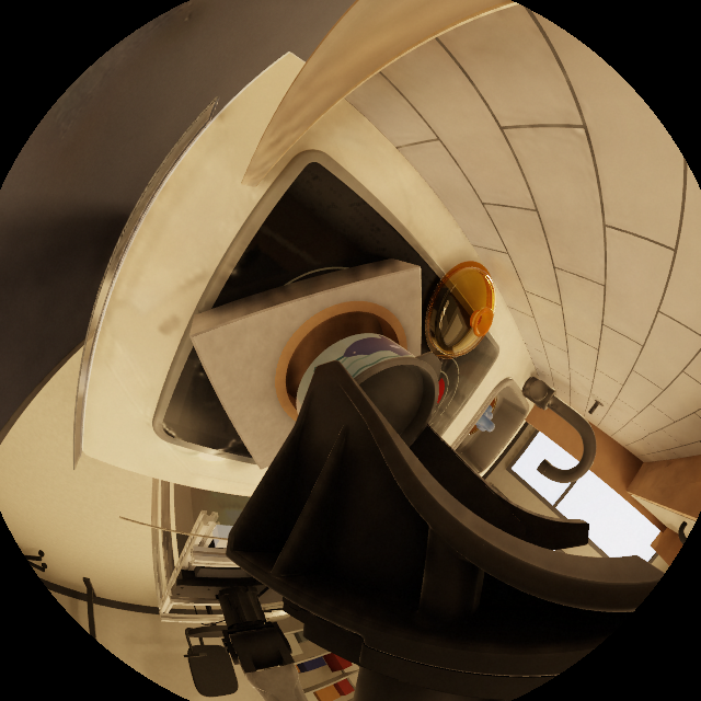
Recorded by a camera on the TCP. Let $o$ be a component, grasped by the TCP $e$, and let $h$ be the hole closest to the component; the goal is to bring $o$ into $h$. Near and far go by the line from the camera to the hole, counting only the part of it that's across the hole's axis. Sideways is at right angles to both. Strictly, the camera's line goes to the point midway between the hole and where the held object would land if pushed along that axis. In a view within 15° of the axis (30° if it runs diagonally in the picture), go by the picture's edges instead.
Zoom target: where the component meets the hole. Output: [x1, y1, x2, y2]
[230, 240, 480, 490]
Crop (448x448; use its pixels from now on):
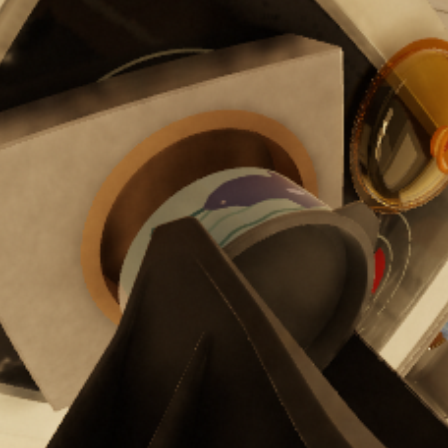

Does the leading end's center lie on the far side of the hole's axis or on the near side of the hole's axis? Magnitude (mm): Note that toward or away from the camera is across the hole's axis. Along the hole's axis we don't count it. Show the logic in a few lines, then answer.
Leading end at (224, 270), hole at (211, 238)
Gap along the axis ≈ 8.4 mm
Pushed straight in, it lands at (212, 255)
Its miss has a component of 13.7 px to the far side
Scale that way ≈ 2.45 px/mm
Offset = 13.7 / 2.45 = 5.6 mm
Answer: far side, 5.6 mm
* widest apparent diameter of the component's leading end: 220 px
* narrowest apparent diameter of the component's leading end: 157 px
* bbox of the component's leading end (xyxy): [119, 167, 312, 355]
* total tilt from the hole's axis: 1°
